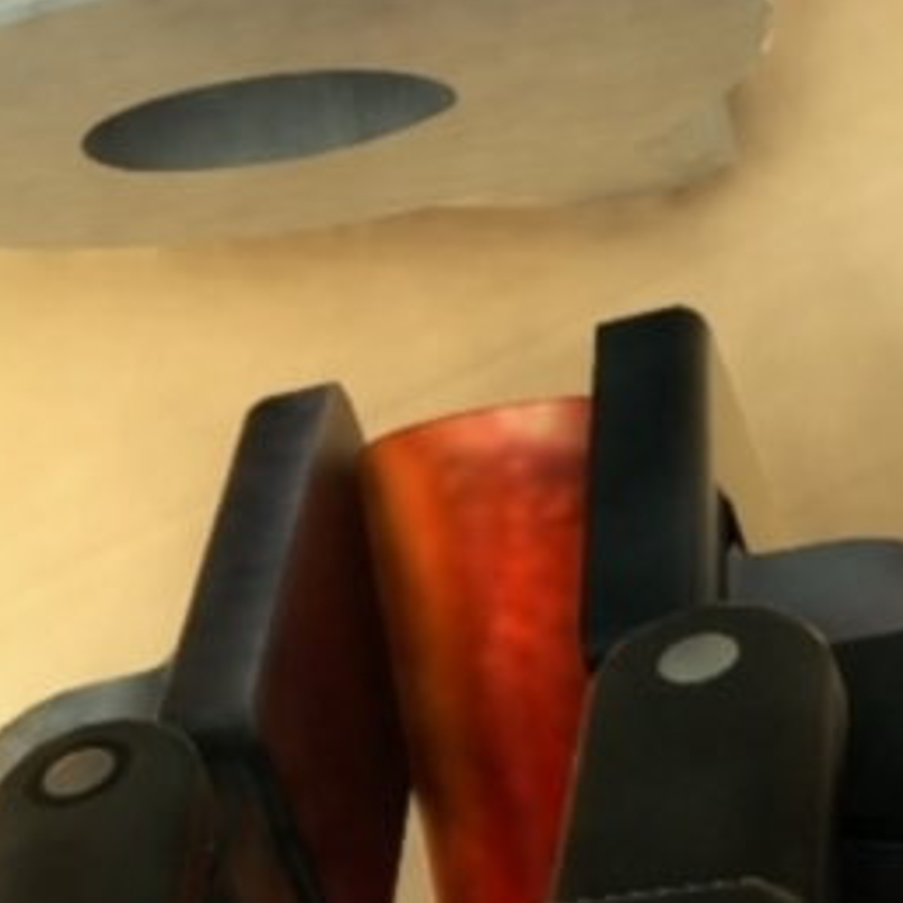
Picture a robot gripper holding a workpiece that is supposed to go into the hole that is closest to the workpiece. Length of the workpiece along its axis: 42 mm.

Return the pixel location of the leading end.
(509, 426)
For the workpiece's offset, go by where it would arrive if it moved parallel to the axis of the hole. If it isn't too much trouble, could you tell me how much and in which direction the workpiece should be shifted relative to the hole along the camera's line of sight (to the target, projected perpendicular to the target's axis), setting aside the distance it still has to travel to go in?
5.4 mm toward the camera
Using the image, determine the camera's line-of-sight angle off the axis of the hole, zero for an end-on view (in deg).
74.7
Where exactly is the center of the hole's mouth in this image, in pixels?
(269, 122)
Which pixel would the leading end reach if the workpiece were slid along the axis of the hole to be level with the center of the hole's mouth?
(459, 115)
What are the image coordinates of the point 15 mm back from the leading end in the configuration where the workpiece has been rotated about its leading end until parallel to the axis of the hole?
(547, 661)
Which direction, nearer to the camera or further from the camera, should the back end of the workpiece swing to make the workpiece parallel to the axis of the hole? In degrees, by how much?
0.7° further
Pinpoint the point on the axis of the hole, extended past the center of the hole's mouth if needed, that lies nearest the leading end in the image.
(315, 440)
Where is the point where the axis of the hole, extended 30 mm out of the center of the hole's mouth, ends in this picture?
(336, 586)
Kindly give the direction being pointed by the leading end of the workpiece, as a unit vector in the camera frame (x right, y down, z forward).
[-0.14, -0.96, 0.26]
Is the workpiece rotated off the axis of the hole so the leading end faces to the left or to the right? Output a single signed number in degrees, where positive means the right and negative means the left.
-1.0
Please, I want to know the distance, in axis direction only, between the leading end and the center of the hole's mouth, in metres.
0.0208
